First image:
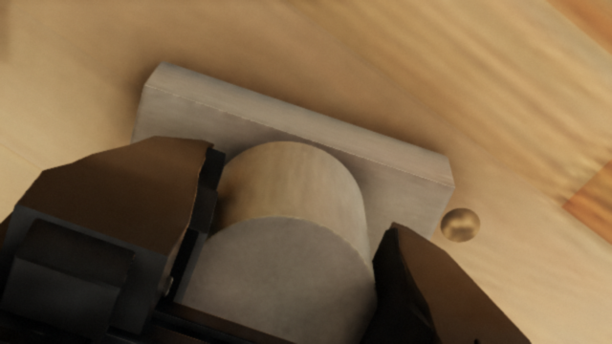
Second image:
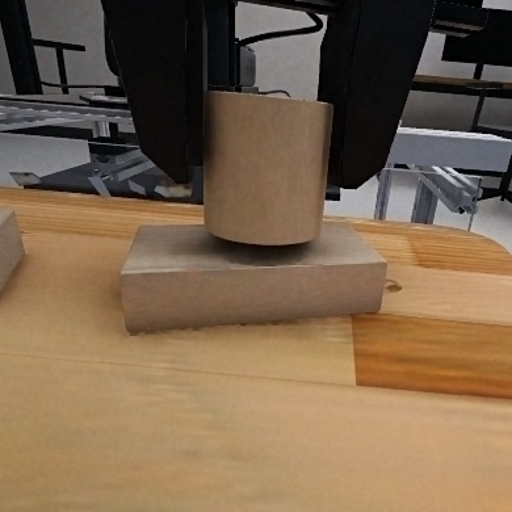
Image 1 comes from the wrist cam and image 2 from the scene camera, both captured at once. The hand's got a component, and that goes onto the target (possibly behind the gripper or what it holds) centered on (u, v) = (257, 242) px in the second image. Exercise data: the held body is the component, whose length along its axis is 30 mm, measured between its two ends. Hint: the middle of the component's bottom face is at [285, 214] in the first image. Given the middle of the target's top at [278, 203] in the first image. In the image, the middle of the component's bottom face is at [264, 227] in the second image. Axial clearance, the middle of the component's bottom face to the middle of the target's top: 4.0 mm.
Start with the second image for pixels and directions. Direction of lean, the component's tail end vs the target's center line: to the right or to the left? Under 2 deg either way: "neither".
neither

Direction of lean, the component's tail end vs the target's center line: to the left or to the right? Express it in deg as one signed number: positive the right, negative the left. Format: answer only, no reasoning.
+1

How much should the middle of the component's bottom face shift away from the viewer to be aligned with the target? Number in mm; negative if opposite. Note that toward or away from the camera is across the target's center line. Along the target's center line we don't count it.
-0.5

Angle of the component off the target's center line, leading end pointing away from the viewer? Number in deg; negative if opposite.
-4

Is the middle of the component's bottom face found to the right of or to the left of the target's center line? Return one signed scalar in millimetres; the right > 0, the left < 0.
+1.5

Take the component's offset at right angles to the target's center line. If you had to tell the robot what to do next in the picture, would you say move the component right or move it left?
I'd say move it left.
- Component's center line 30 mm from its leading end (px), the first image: [278, 303]
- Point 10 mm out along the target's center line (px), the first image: [273, 229]
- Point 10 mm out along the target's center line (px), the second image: [258, 204]
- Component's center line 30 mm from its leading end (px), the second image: [269, 99]
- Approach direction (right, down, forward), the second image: [-0.08, 0.91, 0.42]
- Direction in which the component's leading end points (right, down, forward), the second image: [-0.09, 0.93, 0.35]
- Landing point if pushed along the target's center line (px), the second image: [263, 241]
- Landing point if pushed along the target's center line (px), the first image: [287, 204]
